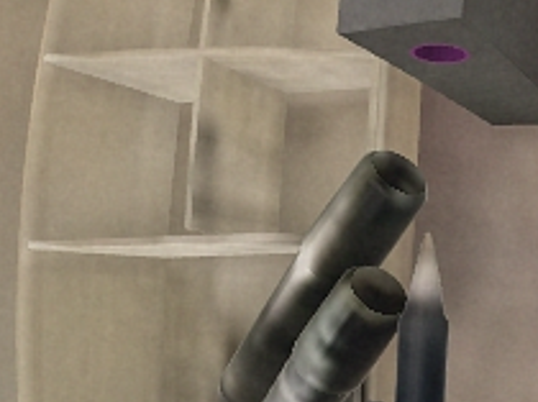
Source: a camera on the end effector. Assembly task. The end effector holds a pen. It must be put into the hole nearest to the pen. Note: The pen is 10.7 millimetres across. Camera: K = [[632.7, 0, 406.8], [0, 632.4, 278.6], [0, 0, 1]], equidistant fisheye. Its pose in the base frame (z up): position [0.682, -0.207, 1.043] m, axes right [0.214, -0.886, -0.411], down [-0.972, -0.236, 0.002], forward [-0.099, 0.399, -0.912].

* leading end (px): [428, 232]
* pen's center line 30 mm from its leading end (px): [421, 372]
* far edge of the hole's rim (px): [439, 62]
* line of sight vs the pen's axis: 89°
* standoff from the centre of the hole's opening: 40.2 mm
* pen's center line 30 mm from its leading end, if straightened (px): [419, 373]
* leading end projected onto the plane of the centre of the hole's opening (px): [439, 49]
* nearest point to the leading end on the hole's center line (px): [429, 233]

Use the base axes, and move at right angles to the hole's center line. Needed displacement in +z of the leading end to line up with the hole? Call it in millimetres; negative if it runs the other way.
-2.7

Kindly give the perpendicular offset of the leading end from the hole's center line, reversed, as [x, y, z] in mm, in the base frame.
[-0.1, 0.9, -2.7]

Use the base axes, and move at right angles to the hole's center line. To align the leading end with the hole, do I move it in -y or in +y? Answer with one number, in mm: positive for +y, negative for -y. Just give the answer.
0.9

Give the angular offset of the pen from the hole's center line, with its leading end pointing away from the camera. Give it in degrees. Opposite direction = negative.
-1

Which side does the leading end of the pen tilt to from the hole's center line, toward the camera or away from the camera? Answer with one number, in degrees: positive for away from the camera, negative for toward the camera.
-1

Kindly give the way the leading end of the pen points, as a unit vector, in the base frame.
[0.98, 0.17, 0.03]

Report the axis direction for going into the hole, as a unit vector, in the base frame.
[0.99, 0.17, 0.00]
